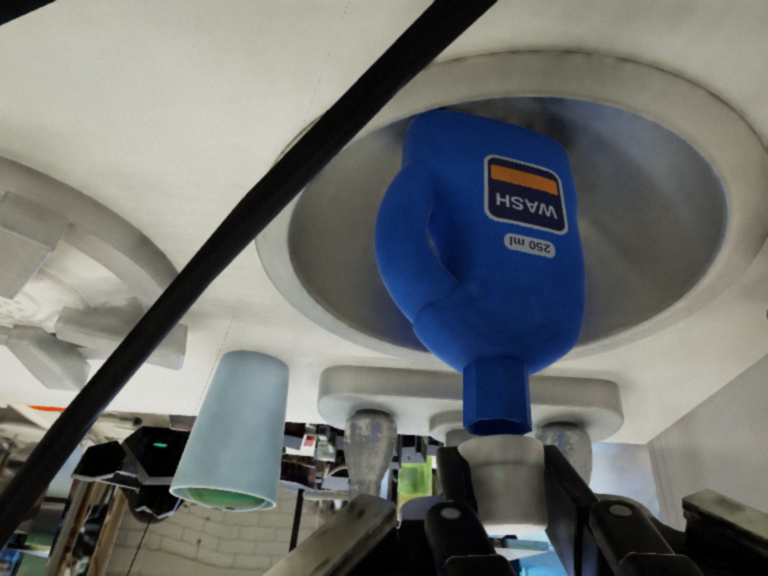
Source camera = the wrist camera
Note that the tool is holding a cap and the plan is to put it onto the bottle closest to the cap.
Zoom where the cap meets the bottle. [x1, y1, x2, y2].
[380, 376, 580, 576]
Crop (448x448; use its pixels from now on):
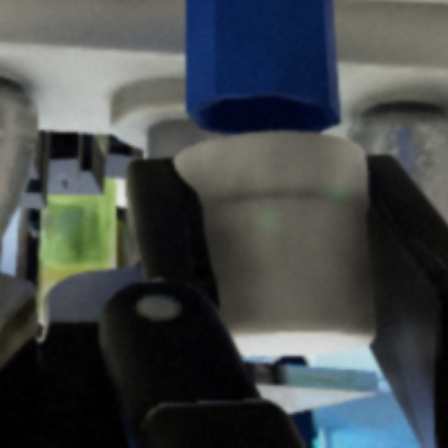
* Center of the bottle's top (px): (263, 117)
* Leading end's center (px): (267, 158)
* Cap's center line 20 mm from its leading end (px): (285, 319)
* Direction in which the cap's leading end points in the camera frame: [0.00, -0.84, 0.54]
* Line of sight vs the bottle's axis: 71.6 degrees
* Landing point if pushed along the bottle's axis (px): (266, 132)
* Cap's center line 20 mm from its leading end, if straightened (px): (274, 318)
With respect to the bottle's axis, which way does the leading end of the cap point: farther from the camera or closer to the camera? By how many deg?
Closer, 0.9 degrees
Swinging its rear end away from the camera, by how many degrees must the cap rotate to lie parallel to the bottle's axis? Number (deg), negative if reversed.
-0.9
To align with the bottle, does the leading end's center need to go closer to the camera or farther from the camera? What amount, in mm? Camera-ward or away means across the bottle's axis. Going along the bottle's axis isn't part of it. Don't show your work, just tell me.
Closer, 5.9 mm
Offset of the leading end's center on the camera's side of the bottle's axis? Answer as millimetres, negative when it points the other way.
-5.9
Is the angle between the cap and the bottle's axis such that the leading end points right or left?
Left
